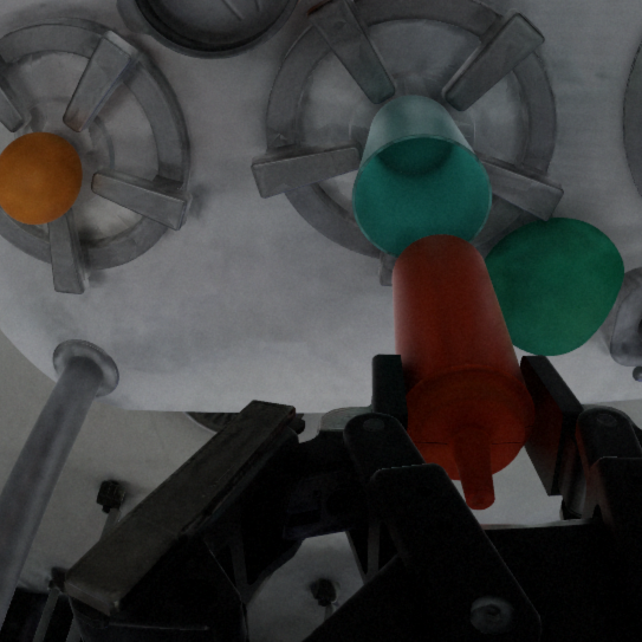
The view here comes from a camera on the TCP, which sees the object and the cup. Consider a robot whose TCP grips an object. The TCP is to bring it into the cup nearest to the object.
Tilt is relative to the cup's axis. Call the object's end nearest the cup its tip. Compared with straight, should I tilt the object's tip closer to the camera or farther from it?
Closer to the camera.
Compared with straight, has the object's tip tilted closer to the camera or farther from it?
Farther from the camera.
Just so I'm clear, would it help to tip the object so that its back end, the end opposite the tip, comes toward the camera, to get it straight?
No
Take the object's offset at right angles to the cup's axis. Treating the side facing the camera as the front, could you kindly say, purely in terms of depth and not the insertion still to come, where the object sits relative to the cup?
Behind it
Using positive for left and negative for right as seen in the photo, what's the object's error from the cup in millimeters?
-1.8 mm
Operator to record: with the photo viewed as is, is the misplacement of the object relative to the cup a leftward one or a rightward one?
Rightward
